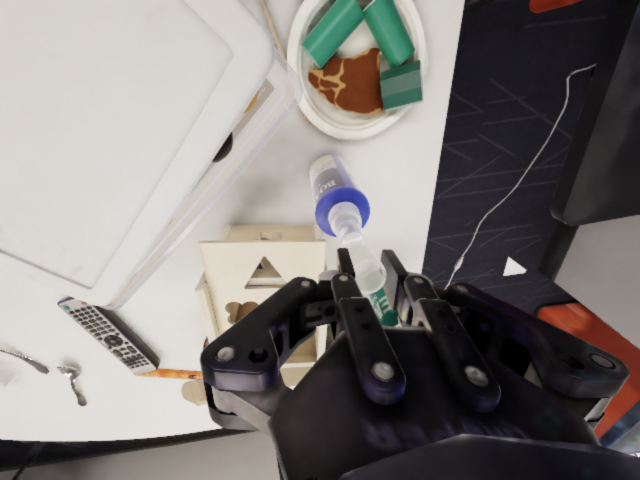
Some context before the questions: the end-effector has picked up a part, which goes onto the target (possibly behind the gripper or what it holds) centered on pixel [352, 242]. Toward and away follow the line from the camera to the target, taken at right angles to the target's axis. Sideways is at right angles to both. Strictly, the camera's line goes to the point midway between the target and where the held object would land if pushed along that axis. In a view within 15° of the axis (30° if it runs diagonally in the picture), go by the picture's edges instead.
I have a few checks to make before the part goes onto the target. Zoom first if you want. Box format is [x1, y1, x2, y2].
[300, 190, 420, 310]
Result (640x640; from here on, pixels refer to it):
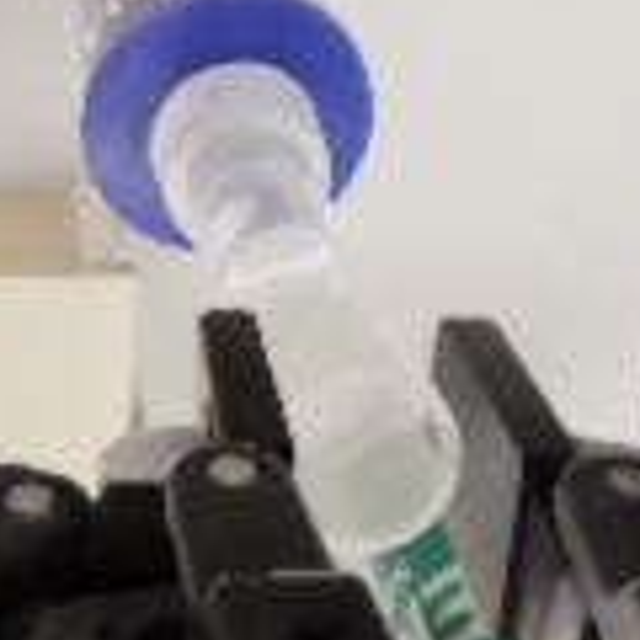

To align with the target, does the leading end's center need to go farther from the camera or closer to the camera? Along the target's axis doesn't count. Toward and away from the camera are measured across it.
closer

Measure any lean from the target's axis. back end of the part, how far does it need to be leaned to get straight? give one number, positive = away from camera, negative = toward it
+18°
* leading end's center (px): (315, 377)
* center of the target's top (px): (282, 280)
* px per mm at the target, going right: 7.2
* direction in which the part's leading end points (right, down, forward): [-0.02, -0.22, 0.97]
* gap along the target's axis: 12.5 mm
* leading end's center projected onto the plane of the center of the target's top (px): (297, 326)
